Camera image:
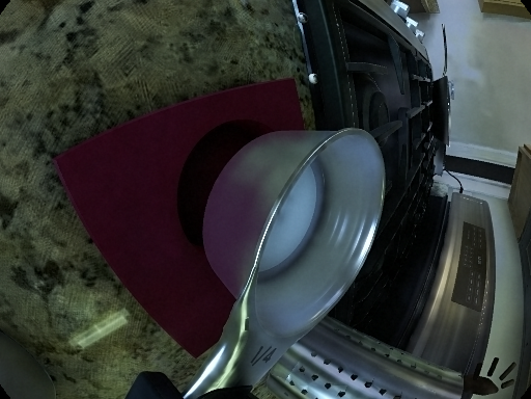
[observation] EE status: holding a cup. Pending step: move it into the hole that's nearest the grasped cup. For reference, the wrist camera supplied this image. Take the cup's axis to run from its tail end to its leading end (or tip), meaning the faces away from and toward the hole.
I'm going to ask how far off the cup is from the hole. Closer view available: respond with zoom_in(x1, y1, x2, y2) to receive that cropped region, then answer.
zoom_in(50, 50, 370, 370)
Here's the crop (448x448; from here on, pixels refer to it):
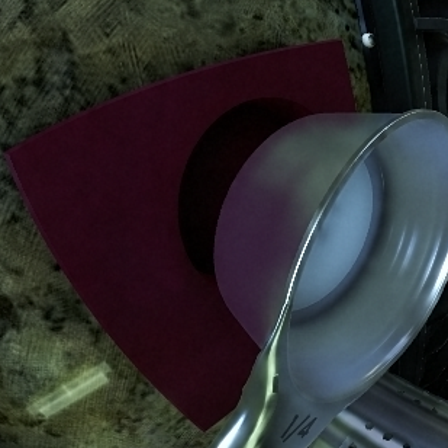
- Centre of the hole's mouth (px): (275, 201)
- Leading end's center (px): (314, 229)
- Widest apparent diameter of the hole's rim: 204 px
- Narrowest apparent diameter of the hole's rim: 160 px
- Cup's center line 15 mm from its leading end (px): (364, 253)
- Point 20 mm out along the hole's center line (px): (328, 217)
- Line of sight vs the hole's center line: 40 degrees
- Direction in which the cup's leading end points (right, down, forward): [-0.65, -0.28, 0.70]
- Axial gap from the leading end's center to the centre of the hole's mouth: 17.5 mm
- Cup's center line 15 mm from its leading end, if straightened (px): (366, 247)
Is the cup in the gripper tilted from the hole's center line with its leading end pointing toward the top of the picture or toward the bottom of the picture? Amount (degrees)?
5 degrees up
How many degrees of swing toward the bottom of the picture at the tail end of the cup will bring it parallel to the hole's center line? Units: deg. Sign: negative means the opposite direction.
-5
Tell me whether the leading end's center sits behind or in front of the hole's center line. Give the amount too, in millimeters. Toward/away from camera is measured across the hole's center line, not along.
0.7 mm in front
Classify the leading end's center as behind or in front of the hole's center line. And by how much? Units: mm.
0.7 mm in front
